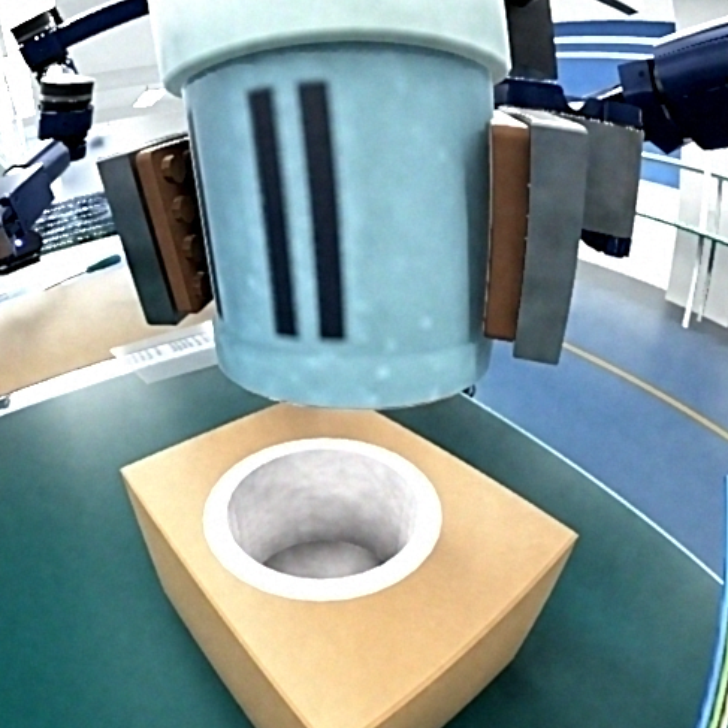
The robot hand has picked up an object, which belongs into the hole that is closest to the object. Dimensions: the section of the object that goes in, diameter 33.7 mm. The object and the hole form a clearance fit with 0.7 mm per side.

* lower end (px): [353, 345]
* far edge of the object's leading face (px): [348, 305]
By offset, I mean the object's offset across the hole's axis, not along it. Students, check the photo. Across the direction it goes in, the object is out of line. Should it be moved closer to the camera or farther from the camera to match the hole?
Farther
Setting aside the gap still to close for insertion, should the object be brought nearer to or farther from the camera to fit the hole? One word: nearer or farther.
farther
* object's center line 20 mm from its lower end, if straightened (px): [347, 181]
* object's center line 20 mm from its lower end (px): [346, 181]
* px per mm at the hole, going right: 5.5
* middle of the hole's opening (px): [322, 504]
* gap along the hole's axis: 33.9 mm
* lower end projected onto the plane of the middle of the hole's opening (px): [350, 539]
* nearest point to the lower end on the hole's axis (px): [315, 322]
